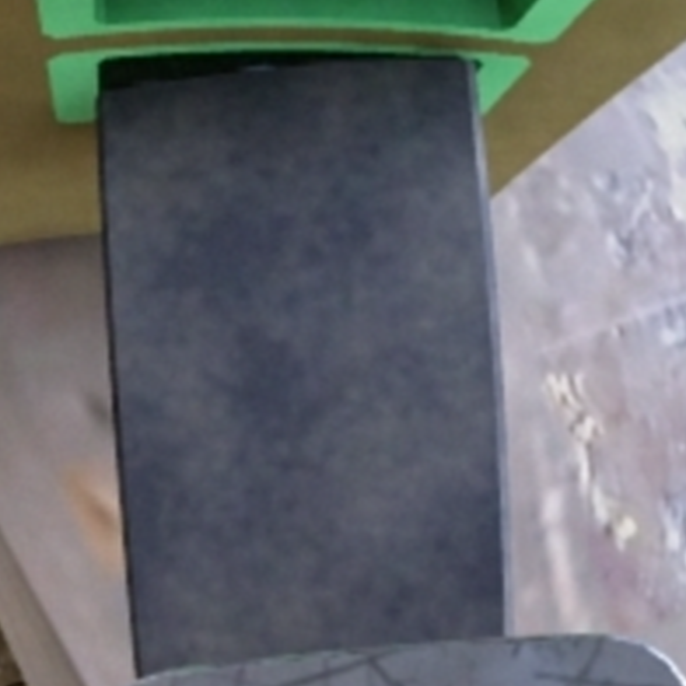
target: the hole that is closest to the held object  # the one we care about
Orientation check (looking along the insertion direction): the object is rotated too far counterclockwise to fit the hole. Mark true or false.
True
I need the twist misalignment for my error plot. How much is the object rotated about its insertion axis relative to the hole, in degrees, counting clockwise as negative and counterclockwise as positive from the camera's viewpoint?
14°
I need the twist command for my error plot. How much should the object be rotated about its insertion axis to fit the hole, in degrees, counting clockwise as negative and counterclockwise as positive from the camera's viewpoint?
-14°
